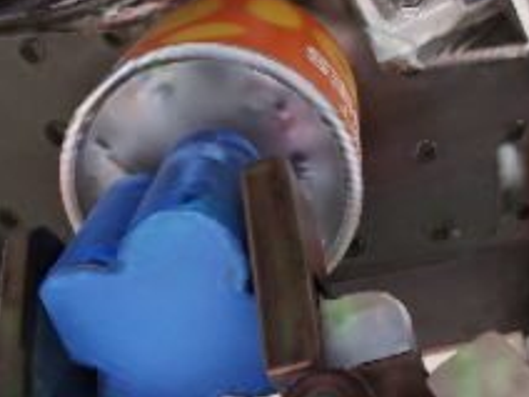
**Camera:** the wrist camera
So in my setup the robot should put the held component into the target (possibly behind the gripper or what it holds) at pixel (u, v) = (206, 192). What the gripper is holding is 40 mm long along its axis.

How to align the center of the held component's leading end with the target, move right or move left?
left

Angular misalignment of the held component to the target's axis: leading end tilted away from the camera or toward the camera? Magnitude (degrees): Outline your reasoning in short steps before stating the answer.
Leading end at (204, 230)
30 mm back along its center line: (179, 304)
If it were straight, that would be at (176, 316)
The difference has a component of 12.0 px toward the camera
At about 4.73 px/mm, that's 12.0 / 4.73 = 2.5 mm
Its tail end leans asin(2.5 / 30) = 5° that way, so its leading end points away from the camera
Final answer: away, 5 degrees

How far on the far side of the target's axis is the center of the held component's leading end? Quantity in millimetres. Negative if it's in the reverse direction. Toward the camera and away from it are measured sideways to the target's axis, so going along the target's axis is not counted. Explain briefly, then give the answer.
Leading end at (204, 230), target at (206, 192)
Gap along the axis ≈ 9.5 mm
Pushed straight in, it lands at (211, 209)
Its miss has a component of 14.7 px away from the camera
Scale that way ≈ 4.17 px/mm
Offset = 14.7 / 4.17 = 3.5 mm
Final answer: 3.5

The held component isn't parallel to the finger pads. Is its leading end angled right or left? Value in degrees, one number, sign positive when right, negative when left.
0

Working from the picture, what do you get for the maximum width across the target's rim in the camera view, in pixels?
272 px

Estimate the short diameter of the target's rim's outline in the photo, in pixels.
240 px

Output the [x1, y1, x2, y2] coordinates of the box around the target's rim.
[74, 61, 344, 304]

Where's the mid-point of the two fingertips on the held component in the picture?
(160, 222)

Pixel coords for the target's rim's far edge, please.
(171, 297)

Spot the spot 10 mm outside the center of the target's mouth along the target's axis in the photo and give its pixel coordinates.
(199, 214)
